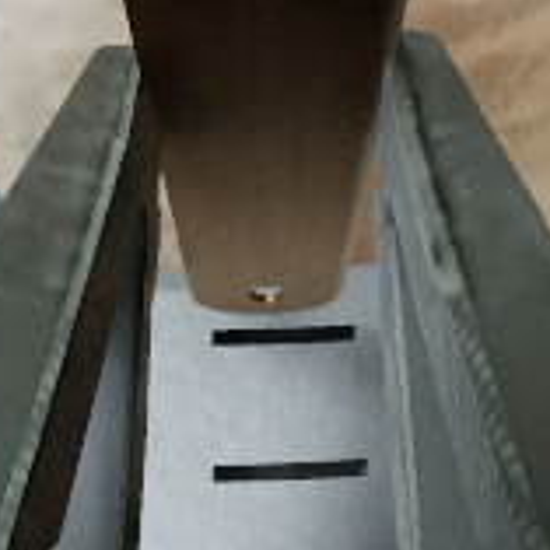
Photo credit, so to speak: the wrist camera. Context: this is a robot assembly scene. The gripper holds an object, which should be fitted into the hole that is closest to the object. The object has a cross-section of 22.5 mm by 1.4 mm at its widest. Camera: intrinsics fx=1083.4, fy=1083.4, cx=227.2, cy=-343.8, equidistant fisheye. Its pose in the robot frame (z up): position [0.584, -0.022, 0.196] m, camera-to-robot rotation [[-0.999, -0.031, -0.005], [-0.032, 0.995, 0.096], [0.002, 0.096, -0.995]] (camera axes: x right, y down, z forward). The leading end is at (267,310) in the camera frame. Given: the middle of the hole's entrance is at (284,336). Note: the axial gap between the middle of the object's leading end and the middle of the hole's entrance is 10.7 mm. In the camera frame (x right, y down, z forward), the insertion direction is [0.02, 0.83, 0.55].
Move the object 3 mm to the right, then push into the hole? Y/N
No. Swing the object's tail end 8° away from the viewer, pivoting on its leading end. Then make that move, and guide it straight in.

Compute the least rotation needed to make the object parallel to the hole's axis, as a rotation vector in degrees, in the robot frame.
[8, 0, -1]

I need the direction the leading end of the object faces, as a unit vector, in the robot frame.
[-0.06, 0.81, -0.58]

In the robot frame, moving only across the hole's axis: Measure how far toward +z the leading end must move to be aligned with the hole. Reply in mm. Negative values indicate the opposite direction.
1

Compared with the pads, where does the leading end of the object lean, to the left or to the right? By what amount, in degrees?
0°
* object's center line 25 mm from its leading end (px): (267,268)
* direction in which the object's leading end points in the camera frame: [0.03, 0.75, 0.66]
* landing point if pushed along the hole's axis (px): (266,333)
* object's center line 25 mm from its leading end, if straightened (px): (269,247)
